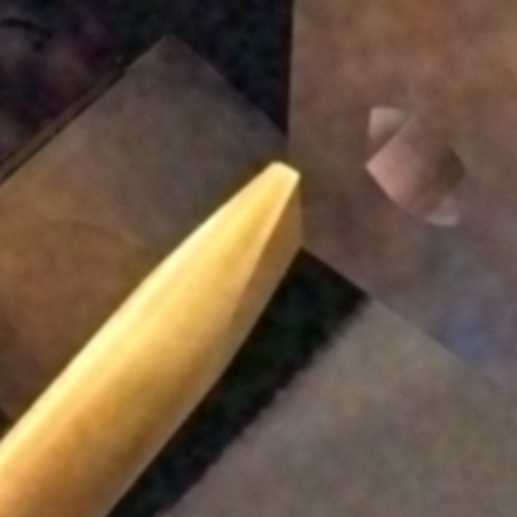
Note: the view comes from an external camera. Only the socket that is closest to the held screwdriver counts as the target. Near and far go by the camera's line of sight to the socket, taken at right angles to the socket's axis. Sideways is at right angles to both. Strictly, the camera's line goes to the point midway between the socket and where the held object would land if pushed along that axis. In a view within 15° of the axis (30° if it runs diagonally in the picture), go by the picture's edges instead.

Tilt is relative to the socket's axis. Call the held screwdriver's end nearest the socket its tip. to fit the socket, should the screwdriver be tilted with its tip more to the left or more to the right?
right
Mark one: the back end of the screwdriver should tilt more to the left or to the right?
left
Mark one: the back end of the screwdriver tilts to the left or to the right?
right
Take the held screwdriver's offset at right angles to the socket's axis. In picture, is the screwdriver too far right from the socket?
No
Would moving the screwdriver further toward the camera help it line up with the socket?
Yes
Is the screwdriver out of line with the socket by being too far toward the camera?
No
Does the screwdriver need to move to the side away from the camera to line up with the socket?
No
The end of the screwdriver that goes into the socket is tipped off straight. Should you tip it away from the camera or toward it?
away
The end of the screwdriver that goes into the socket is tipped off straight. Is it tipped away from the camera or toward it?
toward
